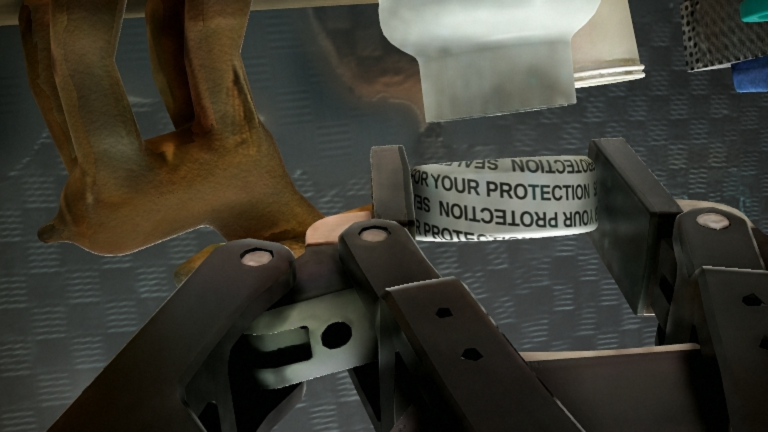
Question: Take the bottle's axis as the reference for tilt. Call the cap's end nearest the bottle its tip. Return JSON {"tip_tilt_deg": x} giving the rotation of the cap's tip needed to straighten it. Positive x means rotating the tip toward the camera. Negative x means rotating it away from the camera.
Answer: {"tip_tilt_deg": 4}
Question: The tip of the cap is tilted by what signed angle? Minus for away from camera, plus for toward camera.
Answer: -4°
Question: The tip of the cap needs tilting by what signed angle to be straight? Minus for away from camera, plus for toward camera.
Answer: +4°
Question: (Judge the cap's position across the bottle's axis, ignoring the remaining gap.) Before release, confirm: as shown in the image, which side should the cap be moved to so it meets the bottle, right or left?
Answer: Right
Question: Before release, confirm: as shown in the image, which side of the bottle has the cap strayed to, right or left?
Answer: Left
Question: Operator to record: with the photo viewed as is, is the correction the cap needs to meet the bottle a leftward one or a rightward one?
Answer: Rightward
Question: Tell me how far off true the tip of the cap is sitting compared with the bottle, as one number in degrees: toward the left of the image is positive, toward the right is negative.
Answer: -3°
